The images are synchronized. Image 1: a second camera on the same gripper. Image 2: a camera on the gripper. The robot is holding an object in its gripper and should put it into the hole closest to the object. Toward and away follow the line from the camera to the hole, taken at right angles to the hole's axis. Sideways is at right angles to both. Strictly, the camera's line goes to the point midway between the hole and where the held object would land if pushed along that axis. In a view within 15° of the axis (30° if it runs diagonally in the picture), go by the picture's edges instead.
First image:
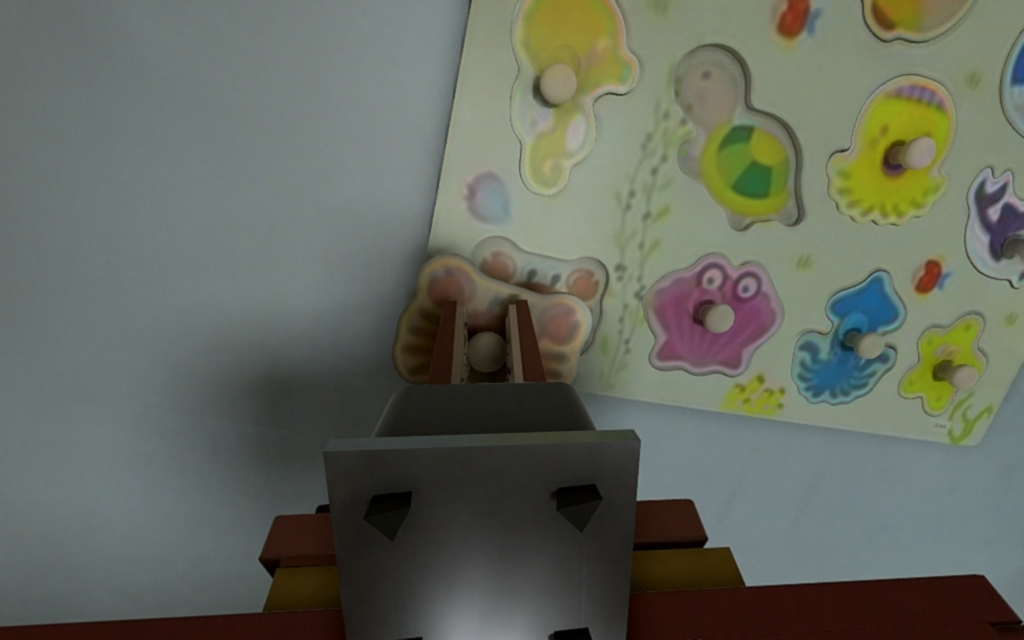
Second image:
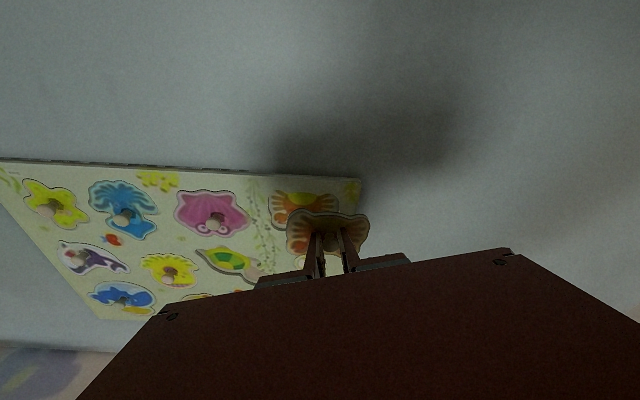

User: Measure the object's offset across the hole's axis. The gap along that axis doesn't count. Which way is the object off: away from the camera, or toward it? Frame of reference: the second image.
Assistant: toward

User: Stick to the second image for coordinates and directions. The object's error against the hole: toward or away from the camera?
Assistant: Toward

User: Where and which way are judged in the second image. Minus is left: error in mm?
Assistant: 18.6 mm

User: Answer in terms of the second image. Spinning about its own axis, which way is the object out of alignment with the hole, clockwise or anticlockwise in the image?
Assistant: It's out clockwise.

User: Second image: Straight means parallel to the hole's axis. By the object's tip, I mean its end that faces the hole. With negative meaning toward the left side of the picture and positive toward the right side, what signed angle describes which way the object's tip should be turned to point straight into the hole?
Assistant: +5°

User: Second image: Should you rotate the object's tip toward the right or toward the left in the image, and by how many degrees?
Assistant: Toward the right, 5°

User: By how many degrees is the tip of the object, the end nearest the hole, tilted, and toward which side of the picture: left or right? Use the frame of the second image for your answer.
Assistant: 5° to the left
